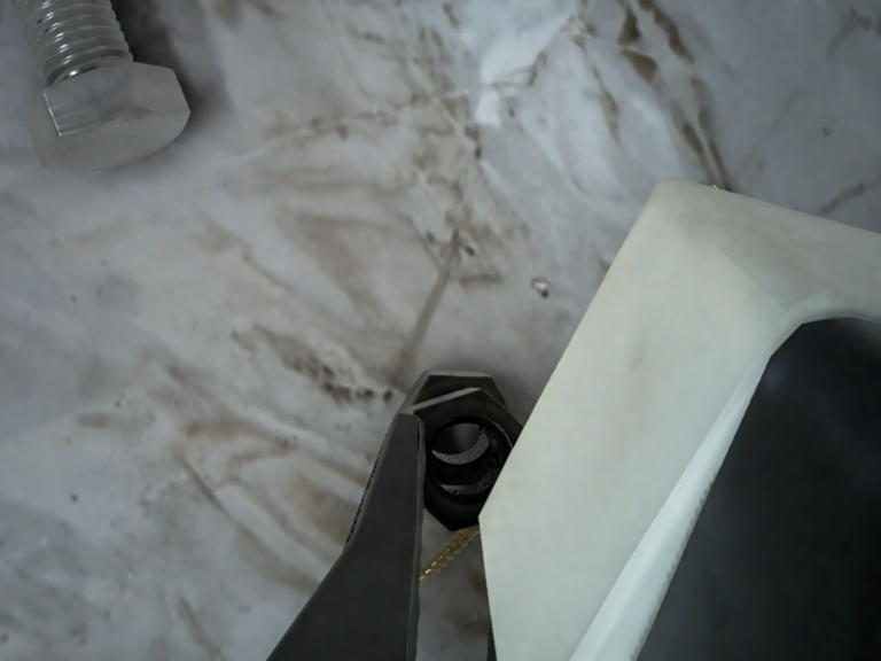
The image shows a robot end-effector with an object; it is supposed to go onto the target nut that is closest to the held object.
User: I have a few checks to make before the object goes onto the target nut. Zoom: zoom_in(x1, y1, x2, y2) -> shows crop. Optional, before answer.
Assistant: zoom_in(380, 280, 610, 510)
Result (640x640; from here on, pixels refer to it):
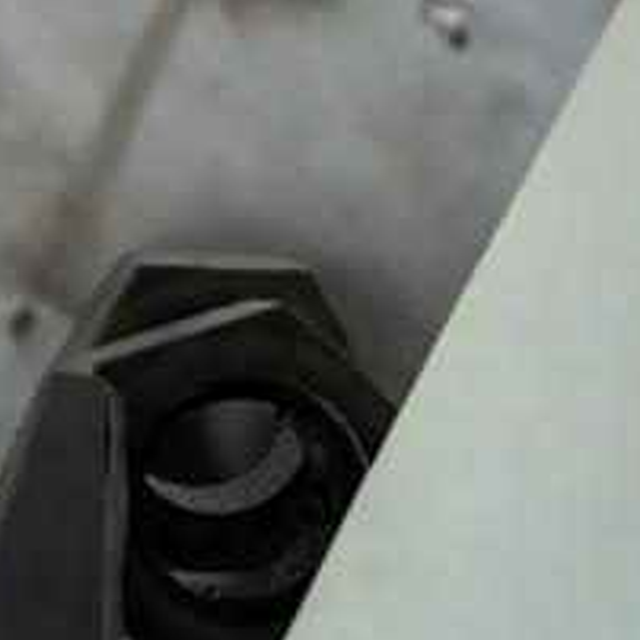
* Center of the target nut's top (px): [219, 423]
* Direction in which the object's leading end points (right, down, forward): [-0.15, 0.04, 0.99]
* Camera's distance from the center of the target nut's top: 17.6 cm
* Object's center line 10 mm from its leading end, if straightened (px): [235, 514]
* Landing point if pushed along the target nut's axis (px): [189, 457]
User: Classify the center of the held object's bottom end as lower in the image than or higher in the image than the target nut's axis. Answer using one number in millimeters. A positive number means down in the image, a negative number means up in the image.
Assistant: 2.3
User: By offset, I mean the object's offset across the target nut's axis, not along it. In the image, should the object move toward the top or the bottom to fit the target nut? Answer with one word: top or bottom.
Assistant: top
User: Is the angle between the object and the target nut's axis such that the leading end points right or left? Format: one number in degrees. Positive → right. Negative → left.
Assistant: -2
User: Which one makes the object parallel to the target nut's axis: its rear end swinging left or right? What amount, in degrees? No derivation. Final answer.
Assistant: Left, 2 degrees
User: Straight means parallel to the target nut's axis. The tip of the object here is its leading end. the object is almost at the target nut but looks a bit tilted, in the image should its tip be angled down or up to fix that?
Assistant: its tip should be angled up.
